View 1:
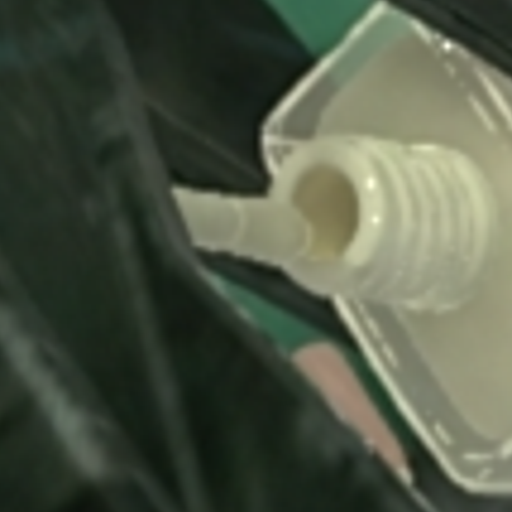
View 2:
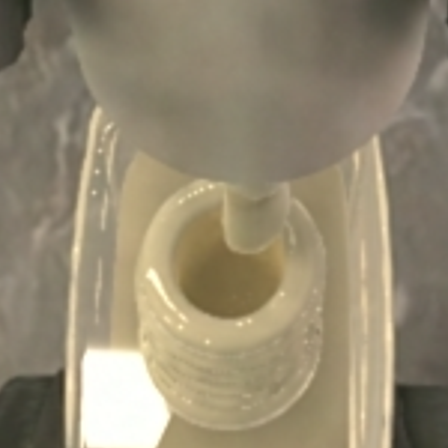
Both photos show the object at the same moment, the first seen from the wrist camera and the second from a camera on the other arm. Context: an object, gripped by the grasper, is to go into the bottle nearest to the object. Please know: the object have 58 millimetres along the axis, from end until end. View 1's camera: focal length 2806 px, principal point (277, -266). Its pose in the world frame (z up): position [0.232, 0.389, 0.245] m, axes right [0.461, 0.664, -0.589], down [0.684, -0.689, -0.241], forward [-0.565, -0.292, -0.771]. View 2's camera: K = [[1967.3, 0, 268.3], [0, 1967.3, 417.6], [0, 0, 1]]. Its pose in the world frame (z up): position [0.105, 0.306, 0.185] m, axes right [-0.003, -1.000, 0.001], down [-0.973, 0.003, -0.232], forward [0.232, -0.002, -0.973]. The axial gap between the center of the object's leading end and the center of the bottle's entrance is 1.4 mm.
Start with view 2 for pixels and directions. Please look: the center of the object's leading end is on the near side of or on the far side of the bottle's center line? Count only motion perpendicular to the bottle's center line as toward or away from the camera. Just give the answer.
far side

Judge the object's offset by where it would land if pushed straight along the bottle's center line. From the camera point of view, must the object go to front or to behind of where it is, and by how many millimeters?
To front, 1.0 mm

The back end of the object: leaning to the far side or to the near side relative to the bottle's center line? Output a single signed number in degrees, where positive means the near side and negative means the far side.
-1.5

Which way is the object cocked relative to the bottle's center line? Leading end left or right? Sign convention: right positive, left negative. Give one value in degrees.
0.4
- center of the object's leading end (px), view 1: (302, 235)
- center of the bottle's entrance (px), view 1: (321, 211)
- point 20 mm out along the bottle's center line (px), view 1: (151, 178)
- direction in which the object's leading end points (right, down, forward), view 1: [0.57, 0.23, 0.79]
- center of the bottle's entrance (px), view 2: (229, 260)
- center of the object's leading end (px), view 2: (257, 235)
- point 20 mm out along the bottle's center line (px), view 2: (221, 132)
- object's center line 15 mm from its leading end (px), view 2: (253, 131)
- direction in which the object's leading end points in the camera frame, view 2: [0.01, 0.26, 0.97]
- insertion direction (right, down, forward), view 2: [0.00, 0.23, 0.97]
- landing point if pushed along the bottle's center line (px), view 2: (257, 243)
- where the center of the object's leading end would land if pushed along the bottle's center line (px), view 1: (313, 238)

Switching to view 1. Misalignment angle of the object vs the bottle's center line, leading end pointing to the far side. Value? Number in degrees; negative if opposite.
1.4
